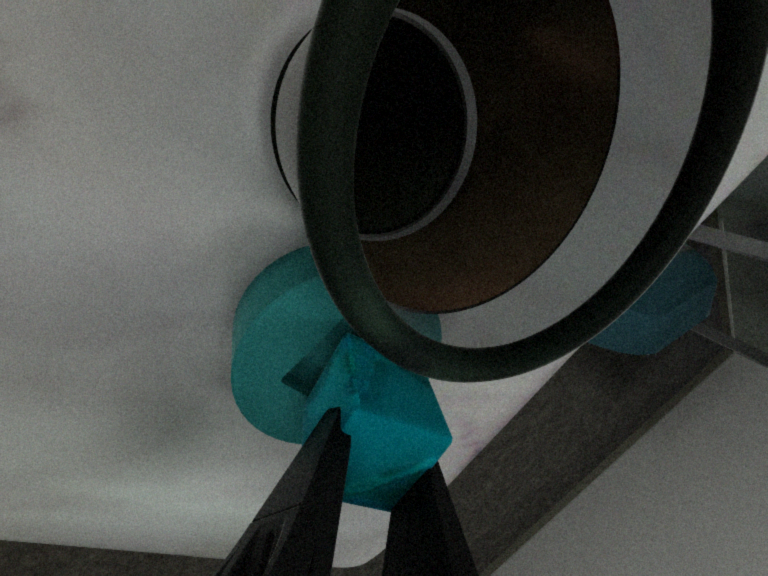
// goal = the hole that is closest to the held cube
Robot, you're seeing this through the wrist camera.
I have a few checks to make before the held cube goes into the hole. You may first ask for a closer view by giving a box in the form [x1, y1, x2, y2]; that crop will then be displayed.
[220, 220, 490, 490]
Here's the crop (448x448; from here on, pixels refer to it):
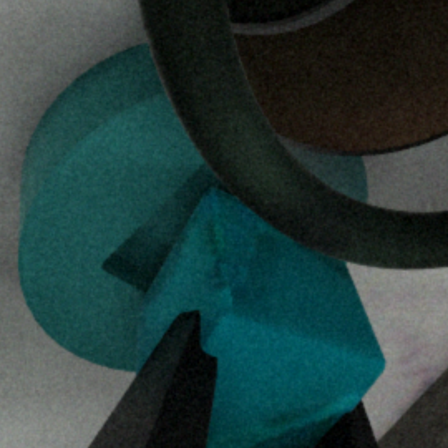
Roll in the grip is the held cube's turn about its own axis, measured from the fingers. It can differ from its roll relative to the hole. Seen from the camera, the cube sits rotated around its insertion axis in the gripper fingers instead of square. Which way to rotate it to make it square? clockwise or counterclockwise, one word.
clockwise
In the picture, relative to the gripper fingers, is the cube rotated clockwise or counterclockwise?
It's rotated counterclockwise.
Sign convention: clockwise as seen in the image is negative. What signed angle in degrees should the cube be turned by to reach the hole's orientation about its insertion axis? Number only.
-17.9
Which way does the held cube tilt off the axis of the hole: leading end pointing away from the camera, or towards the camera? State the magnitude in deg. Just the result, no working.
away, 7.0°
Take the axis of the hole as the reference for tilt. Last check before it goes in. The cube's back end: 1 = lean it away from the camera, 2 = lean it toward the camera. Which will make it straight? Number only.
1
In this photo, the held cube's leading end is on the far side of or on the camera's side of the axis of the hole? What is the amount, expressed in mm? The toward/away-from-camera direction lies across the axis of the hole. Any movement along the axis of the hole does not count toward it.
far side, 3.5 mm
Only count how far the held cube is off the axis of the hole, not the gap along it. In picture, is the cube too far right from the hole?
Yes
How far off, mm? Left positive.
-2.8 mm
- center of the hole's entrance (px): (212, 245)
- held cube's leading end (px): (236, 271)
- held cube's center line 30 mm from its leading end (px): (257, 365)
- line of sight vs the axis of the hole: 43.1°
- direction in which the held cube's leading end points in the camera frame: [-0.20, -0.39, 0.90]
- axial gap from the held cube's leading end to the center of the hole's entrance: 9.0 mm
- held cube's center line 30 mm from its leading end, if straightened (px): (280, 367)
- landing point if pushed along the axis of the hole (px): (226, 249)
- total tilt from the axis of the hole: 10.5°
